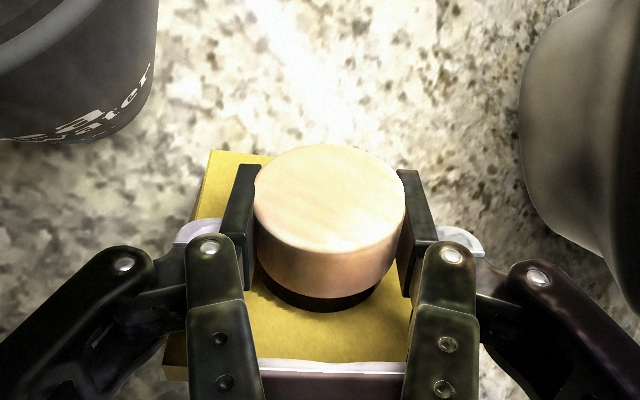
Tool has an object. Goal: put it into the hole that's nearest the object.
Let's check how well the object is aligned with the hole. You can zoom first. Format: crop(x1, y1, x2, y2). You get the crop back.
crop(260, 130, 490, 360)
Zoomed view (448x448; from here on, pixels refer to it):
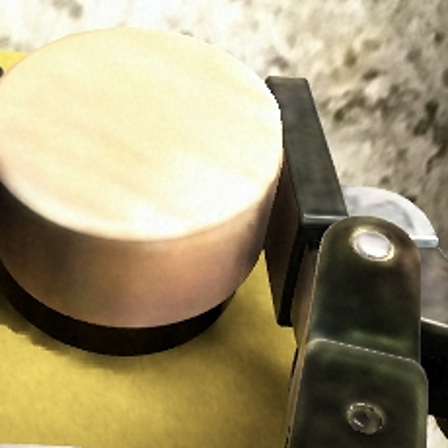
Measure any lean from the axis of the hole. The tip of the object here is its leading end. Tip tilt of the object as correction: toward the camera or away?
As correction, the tip should be tilted 7° away from the camera.
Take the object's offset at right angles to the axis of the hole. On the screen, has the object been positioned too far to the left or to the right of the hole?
It has been positioned too far to the right.
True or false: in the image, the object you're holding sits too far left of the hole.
False
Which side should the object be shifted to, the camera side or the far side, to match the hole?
The far side, 2.7 mm.
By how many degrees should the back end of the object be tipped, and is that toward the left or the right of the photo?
11°, toward the right.
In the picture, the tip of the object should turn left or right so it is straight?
left
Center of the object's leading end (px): (128, 213)
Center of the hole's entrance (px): (115, 228)
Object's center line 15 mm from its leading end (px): (131, 151)
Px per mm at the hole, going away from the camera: 4.7
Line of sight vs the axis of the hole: 32°
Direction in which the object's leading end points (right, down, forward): [-0.03, 0.72, 0.69]
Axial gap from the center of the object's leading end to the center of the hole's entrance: 10.2 mm
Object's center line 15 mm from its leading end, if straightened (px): (145, 164)
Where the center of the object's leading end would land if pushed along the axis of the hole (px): (117, 243)
